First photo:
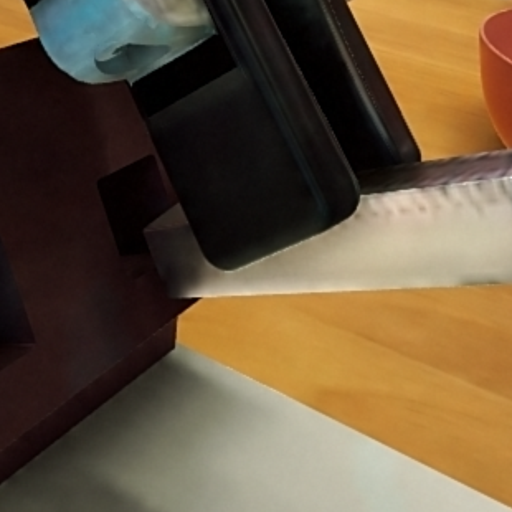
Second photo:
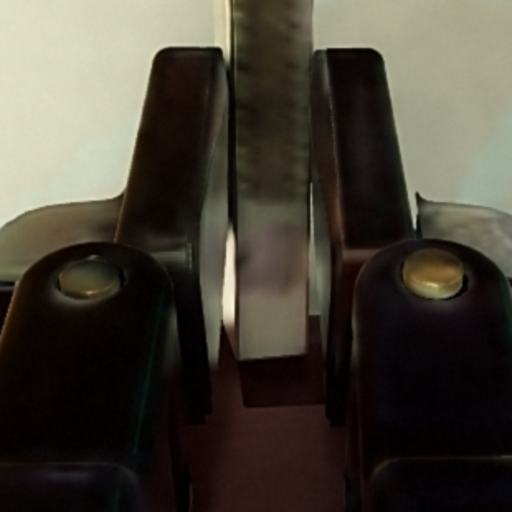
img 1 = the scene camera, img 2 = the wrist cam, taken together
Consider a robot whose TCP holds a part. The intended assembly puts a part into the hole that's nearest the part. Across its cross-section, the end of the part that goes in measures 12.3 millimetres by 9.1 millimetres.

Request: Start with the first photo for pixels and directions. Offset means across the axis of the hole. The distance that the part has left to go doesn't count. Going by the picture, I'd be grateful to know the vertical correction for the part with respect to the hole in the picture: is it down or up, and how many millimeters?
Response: Up, 5.2 mm

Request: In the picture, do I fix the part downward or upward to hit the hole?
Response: Fix it upward in the picture.

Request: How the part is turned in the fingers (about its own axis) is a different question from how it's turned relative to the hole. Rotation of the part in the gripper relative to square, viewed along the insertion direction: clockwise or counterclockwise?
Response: Counterclockwise

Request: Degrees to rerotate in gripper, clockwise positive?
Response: +11°

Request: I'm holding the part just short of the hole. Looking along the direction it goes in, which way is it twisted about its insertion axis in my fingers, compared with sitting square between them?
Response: Counterclockwise

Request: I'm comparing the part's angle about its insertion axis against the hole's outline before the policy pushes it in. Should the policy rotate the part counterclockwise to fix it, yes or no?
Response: No.

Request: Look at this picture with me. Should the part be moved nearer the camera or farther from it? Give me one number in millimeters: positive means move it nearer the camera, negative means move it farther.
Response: +4.3 mm
